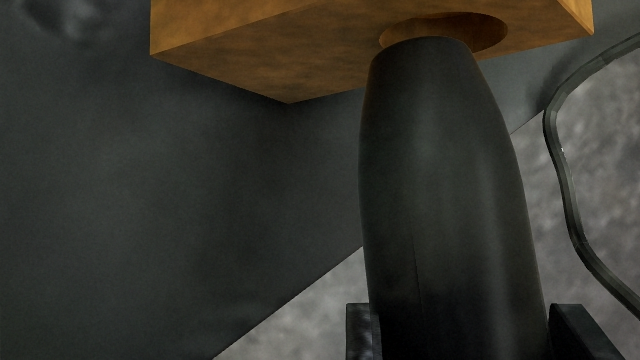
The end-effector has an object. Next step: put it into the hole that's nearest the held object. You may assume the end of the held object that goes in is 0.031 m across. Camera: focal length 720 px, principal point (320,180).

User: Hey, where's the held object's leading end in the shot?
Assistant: (418,55)
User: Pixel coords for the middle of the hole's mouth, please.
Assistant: (442,37)
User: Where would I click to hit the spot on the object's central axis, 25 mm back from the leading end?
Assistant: (432,149)
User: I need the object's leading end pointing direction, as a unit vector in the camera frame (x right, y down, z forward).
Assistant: [-0.10, -0.96, 0.26]
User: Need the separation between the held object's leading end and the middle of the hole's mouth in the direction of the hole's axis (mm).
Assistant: 4.3
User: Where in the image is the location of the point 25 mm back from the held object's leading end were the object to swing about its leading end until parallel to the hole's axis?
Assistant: (423,152)
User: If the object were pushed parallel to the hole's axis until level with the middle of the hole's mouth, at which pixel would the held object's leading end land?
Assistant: (417,38)
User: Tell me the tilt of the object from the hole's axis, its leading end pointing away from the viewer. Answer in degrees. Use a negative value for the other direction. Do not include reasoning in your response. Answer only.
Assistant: +4
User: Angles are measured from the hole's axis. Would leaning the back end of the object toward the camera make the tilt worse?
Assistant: Yes
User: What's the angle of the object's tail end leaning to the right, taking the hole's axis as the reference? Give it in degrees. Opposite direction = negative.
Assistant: +5
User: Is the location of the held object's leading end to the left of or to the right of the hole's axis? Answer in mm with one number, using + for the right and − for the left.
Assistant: -6.2
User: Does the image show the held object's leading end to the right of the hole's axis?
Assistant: No
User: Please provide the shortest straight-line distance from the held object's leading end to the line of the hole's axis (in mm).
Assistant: 6.2
